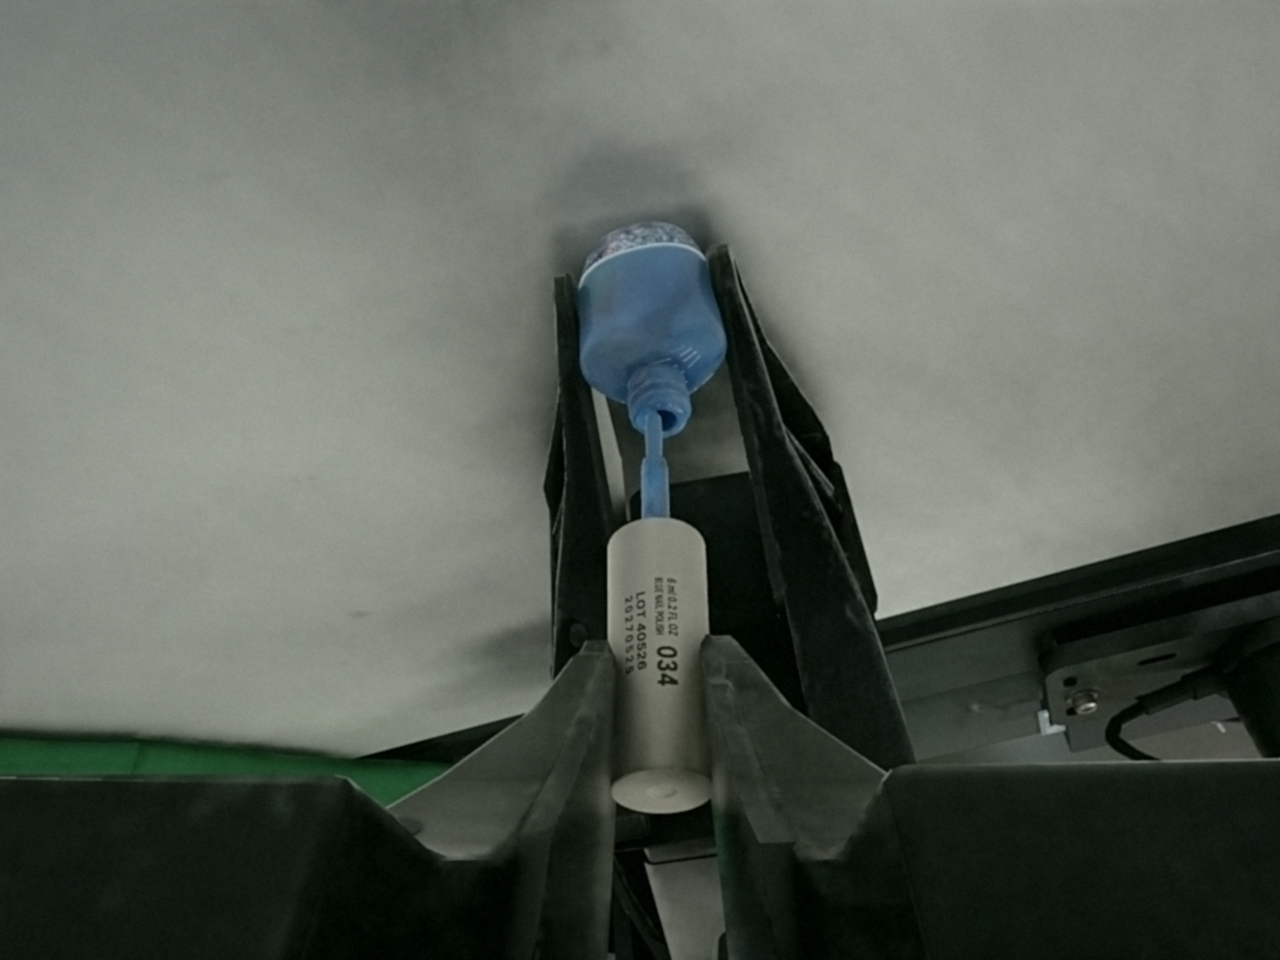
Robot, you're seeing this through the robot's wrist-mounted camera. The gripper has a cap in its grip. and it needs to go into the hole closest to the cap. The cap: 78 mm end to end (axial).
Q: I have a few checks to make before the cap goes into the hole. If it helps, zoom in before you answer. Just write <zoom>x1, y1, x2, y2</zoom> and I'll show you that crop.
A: <zoom>550, 330, 760, 540</zoom>
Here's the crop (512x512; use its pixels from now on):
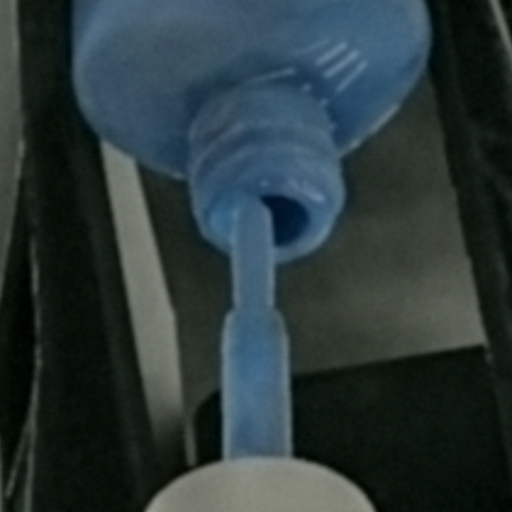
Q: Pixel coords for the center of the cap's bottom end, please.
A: [251, 202]
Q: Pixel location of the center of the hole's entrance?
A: [271, 222]
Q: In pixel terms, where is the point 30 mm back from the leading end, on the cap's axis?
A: [258, 486]
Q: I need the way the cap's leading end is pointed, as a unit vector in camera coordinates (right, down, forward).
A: [-0.01, -0.73, 0.68]
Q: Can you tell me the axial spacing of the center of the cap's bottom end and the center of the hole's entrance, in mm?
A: 2 mm
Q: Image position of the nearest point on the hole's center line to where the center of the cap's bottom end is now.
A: [272, 235]
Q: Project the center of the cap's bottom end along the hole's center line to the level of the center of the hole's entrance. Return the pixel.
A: [249, 188]
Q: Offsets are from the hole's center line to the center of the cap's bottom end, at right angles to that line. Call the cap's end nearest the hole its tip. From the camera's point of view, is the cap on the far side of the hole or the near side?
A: The near side
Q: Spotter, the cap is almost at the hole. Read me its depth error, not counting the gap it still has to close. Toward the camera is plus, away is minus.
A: +4 mm
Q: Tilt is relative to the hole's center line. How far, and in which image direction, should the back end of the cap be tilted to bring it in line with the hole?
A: 4° to the right
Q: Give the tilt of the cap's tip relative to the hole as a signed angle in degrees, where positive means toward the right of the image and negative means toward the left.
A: +4°
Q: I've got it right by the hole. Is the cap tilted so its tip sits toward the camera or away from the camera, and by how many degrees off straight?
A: Tip away from the camera, 5°
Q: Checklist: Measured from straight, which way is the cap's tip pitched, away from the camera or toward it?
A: The tip is pitched 5° away from the camera.
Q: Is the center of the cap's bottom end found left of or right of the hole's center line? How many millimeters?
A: Left, 1 mm
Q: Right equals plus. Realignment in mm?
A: 1 mm
